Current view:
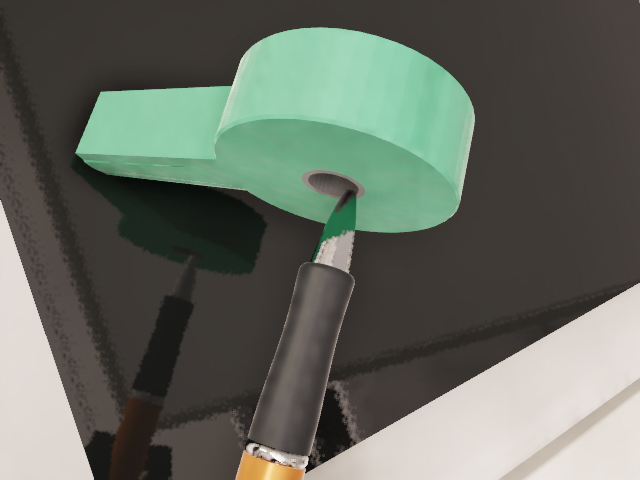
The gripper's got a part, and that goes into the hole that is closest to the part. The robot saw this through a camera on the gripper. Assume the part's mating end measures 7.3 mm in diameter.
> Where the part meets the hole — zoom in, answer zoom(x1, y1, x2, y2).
zoom(250, 150, 470, 370)
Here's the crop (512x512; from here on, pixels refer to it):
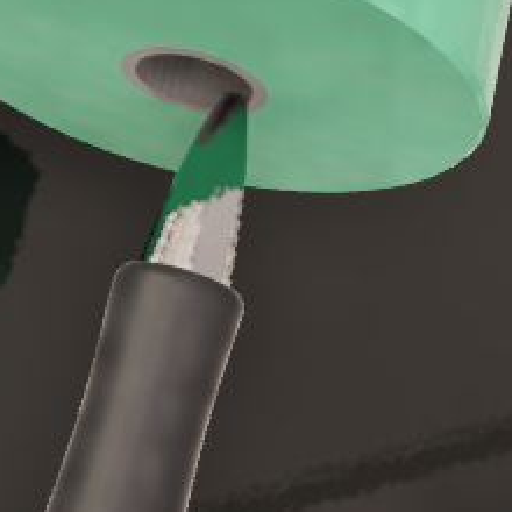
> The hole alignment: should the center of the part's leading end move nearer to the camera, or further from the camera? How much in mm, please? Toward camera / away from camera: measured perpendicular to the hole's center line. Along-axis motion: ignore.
nearer, 0.4 mm
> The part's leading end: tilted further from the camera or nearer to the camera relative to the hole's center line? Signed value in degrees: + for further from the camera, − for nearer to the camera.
-1.8
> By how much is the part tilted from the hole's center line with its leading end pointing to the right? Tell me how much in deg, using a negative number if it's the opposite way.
1.7
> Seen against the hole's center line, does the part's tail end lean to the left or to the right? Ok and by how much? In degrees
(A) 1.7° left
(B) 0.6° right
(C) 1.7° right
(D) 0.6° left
A
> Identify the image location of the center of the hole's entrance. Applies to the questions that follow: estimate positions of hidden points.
(193, 82)
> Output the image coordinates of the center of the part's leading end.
(234, 97)
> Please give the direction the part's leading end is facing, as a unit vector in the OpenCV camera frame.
[0.27, -0.93, 0.26]
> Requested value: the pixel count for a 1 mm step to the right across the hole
10.9
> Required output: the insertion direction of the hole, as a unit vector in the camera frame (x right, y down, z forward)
[0.24, -0.93, 0.29]
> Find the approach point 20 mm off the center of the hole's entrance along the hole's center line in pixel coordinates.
(140, 288)
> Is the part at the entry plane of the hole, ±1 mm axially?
yes
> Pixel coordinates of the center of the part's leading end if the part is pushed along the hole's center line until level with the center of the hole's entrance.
(235, 94)
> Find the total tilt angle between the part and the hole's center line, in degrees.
2.5°
